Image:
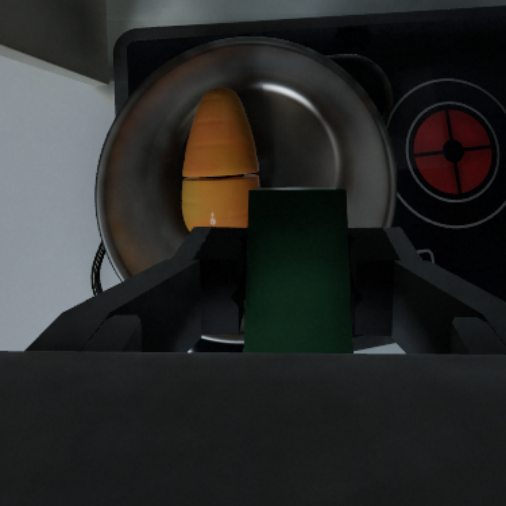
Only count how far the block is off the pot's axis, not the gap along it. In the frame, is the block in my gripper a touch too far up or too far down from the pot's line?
down
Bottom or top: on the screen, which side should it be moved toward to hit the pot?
top
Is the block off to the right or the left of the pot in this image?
The right
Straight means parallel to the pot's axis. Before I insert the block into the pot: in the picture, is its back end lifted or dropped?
Lifted
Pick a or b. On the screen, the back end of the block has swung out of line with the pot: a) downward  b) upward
b
